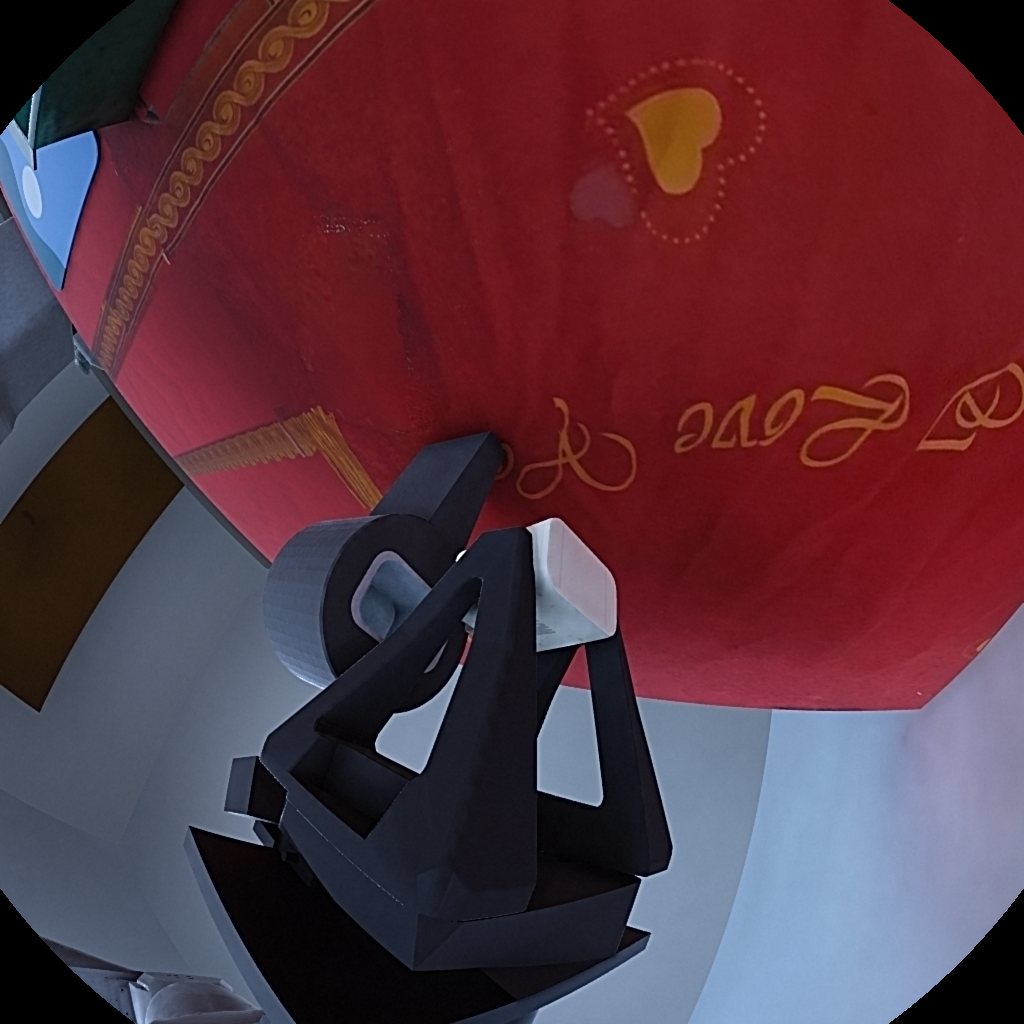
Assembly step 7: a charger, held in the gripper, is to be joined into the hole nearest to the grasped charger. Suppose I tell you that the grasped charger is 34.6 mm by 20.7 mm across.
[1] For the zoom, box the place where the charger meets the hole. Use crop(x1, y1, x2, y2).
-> crop(290, 390, 700, 800)
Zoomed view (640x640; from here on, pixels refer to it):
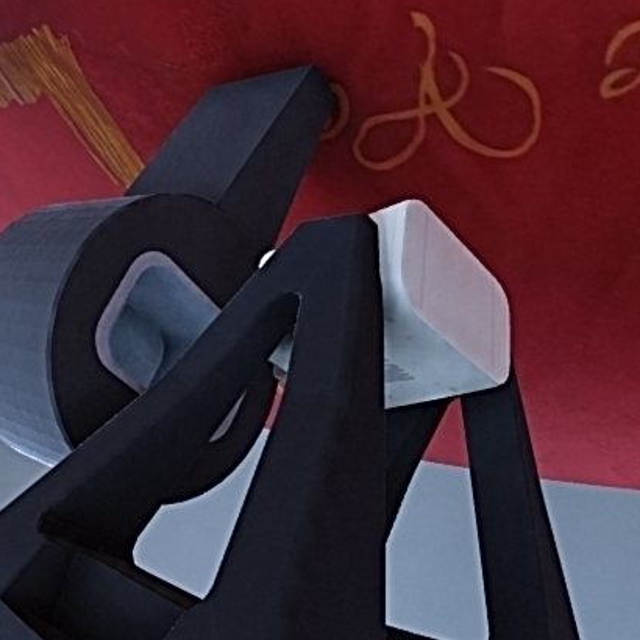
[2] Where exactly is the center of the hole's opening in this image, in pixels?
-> [183, 351]
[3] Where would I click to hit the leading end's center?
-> [255, 351]
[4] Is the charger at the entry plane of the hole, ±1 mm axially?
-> No
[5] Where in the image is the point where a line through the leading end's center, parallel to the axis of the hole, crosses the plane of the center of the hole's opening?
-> [216, 346]
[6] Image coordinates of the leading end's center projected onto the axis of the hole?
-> [222, 356]
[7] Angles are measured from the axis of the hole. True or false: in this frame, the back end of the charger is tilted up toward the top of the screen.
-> True
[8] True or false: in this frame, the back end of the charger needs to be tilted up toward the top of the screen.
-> False
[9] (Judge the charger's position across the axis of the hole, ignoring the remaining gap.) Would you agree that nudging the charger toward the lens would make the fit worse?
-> No
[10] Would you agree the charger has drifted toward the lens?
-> No
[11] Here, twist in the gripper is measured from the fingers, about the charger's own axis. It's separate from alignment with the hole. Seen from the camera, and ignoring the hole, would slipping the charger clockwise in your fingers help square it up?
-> No
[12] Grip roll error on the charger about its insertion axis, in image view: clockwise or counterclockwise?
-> clockwise
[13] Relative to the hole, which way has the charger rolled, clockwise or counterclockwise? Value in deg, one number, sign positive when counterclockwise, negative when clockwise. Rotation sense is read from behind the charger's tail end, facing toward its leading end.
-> 5
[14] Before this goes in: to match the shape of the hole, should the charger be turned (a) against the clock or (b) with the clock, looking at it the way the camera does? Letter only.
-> b
